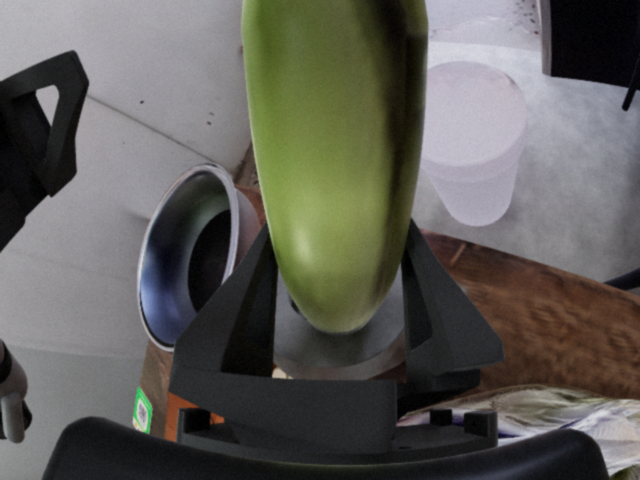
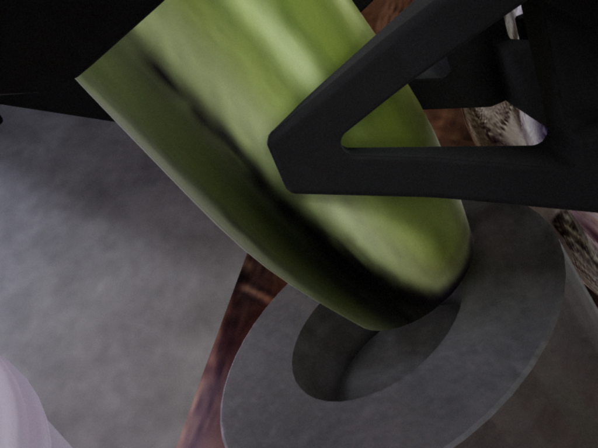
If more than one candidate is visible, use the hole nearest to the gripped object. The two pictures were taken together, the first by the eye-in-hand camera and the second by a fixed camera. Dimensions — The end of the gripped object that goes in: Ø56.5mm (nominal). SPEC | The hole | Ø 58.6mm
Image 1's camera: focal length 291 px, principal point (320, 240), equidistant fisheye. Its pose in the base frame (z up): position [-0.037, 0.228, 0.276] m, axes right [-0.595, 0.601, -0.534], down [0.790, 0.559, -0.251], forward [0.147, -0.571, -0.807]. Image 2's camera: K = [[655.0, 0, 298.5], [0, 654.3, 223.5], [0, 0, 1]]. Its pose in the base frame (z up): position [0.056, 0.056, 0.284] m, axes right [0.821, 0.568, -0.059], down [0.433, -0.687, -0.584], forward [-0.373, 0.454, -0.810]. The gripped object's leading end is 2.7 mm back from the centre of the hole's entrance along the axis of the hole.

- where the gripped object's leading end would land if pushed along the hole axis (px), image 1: (338, 307)
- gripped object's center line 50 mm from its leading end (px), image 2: (310, 154)
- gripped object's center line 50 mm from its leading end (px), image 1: (338, 250)
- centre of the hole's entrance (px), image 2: (372, 320)
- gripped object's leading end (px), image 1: (338, 305)
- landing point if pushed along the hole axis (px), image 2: (414, 280)
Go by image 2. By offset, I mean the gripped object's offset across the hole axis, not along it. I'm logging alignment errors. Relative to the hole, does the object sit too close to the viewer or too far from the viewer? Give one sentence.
It sits too far from the viewer.
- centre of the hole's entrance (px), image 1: (329, 286)
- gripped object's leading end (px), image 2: (410, 274)
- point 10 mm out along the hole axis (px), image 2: (355, 297)
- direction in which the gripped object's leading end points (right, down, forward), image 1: [0.05, 0.73, 0.68]
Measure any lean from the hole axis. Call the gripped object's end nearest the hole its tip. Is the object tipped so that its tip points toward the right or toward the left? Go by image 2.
Its tip points toward the right.
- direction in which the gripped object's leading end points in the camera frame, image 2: [0.61, 0.69, 0.39]
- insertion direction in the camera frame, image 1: [0.04, 0.69, 0.72]
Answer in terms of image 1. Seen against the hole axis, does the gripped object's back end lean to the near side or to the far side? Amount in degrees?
far side, 3 deg
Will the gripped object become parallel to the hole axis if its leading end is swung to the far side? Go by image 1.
yes
